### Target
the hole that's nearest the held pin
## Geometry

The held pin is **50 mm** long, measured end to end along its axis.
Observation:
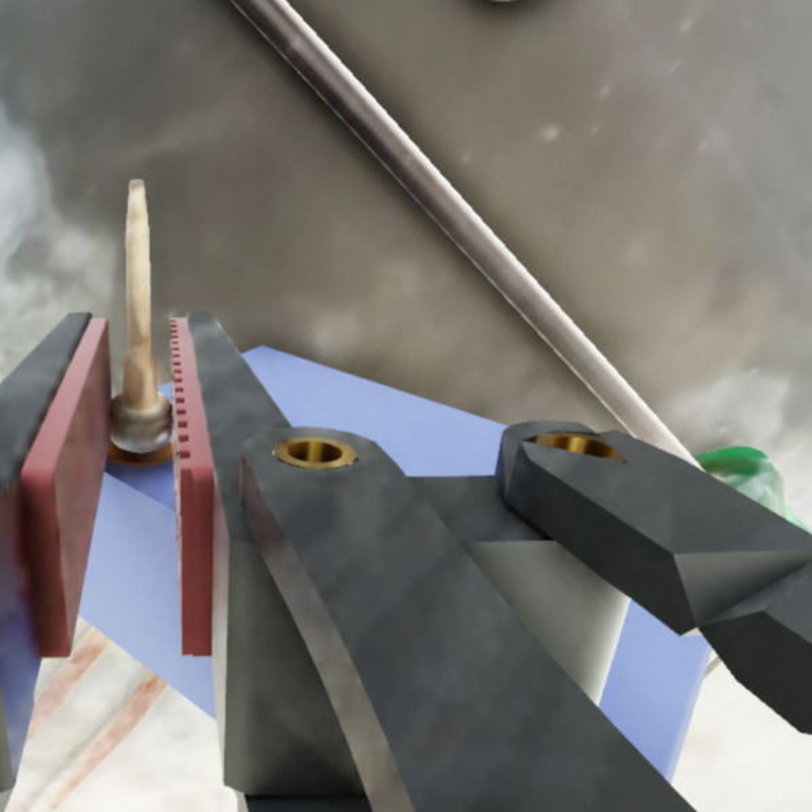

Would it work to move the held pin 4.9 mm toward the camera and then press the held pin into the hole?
Not yet. That move goes the wrong way. Swing the held pin's rear end 11° away from the camera, pivoting on its leading end. Move the held pin 4.9 mm away from the camera. Then slide it straight in.
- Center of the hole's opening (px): [139, 447]
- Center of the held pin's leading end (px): [141, 441]
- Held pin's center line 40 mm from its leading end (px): [137, 244]
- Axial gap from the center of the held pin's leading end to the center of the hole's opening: 3.9 mm
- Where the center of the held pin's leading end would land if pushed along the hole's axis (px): [140, 459]
